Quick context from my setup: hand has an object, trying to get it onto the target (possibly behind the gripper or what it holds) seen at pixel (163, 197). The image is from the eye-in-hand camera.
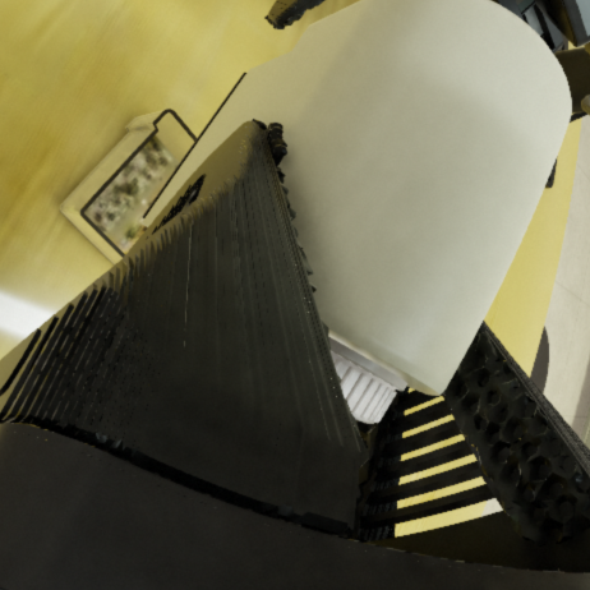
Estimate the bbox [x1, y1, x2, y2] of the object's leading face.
[138, 69, 369, 318]
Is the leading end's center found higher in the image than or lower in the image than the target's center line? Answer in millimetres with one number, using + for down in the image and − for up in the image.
-3.0
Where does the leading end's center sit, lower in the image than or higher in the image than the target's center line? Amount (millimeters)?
Higher, 3.0 mm
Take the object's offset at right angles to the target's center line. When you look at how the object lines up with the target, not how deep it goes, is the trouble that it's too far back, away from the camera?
No
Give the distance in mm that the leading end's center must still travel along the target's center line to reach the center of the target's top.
75.9 mm
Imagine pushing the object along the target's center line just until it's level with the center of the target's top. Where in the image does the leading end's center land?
[143, 188]
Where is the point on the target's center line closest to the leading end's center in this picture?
[289, 209]
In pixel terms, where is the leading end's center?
[264, 197]
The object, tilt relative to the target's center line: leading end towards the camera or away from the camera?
Away
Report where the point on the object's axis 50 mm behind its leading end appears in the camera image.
[375, 207]
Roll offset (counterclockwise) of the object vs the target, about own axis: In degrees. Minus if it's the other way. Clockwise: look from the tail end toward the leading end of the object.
9
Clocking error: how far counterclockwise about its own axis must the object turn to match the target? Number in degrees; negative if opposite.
-9
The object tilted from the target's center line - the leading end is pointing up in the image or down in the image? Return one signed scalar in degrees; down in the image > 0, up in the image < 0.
-1
